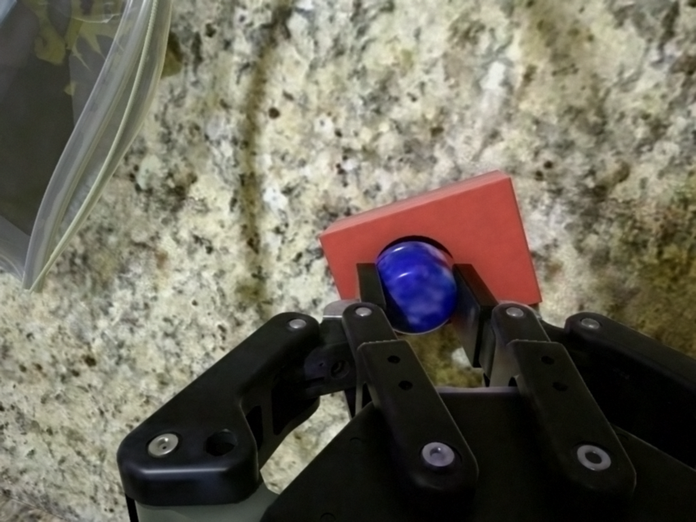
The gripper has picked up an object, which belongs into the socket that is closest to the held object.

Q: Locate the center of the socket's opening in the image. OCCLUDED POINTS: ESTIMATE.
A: x=414, y=276
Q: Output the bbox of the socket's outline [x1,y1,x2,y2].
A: [373, 235, 457, 314]
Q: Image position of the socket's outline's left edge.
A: x=373, y=270
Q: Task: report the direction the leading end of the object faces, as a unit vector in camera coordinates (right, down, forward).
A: [-0.02, -0.51, 0.86]
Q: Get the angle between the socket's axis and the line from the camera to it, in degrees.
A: 18
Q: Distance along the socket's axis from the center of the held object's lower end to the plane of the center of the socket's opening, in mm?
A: 10 mm
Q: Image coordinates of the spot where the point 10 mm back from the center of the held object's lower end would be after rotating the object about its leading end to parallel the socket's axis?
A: x=408, y=284
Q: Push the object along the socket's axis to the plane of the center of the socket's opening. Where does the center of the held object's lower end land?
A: x=411, y=268
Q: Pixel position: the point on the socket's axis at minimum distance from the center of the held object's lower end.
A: x=413, y=283
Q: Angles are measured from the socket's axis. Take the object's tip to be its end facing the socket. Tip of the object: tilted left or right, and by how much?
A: Left by 12°
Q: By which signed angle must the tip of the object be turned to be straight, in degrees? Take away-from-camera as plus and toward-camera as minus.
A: +14°
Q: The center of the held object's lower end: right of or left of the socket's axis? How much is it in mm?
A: 2 mm left
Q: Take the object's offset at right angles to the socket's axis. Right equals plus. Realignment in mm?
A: 2 mm
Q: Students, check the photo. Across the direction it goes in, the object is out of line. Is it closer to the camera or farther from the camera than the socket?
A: Closer
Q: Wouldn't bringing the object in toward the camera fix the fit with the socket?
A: No
